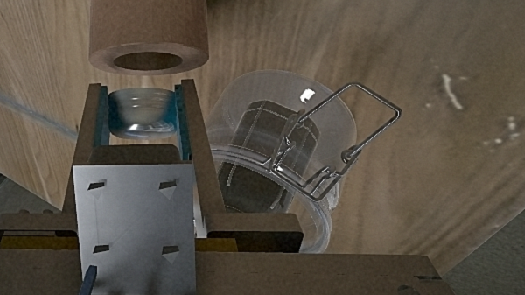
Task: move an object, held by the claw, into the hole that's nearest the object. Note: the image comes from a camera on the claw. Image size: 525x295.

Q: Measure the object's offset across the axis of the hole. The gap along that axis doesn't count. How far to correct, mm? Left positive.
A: -3.0 mm

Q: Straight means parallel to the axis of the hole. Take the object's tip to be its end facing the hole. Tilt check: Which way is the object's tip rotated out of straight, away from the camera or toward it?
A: The tip is rotated 2° away from the camera.

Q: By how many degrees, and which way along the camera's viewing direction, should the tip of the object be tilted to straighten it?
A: 2° toward the camera

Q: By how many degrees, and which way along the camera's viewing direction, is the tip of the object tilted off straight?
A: 2° away from the camera

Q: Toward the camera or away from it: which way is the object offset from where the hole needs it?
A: Toward

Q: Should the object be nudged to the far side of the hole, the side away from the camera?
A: Yes
